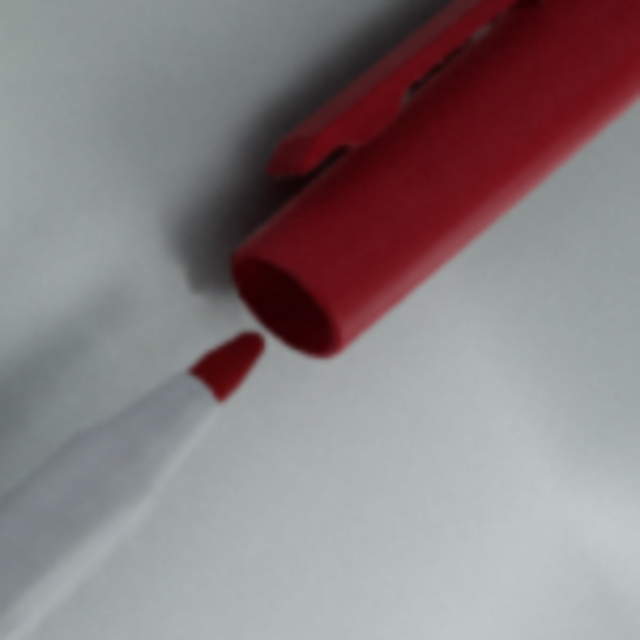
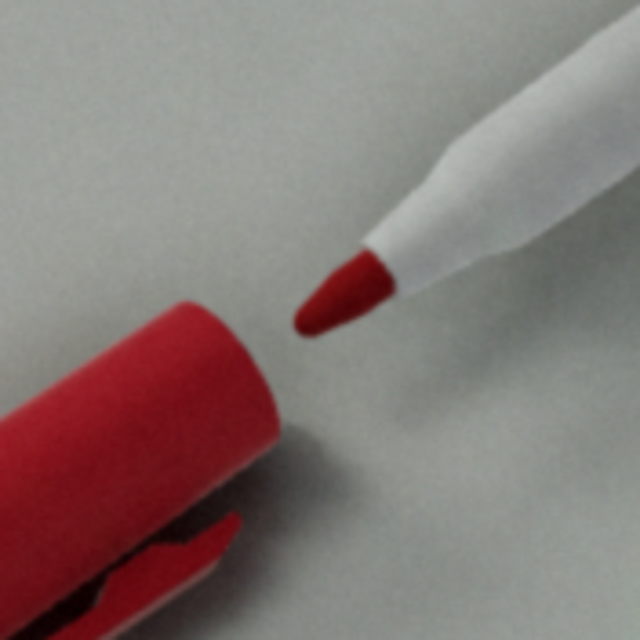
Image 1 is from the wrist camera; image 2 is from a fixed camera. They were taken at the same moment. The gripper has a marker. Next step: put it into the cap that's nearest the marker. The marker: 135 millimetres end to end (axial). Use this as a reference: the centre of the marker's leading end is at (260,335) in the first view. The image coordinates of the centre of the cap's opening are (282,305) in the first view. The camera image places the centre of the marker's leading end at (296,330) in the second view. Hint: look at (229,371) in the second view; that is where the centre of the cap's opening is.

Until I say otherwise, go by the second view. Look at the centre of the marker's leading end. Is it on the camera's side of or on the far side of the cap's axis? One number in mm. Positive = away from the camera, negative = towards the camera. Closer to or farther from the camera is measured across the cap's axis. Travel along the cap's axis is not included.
-2.9
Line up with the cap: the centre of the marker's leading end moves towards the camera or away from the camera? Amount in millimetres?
away, 2.9 mm
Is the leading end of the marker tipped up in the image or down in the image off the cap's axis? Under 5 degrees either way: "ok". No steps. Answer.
ok
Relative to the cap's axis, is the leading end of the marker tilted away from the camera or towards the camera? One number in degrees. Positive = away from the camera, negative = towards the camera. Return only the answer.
2
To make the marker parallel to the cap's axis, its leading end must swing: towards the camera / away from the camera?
towards
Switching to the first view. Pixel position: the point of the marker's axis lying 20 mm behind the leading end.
(65,515)
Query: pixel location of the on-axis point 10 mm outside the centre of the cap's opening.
(186,387)
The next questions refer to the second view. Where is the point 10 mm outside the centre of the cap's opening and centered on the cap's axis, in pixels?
(352,286)
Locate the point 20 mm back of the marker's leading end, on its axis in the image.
(541,155)
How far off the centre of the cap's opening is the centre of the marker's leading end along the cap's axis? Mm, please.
4.2 mm
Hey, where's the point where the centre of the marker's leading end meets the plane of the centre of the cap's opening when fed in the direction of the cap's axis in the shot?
(244,366)
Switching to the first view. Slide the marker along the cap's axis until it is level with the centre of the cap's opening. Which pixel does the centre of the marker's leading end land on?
(301,300)
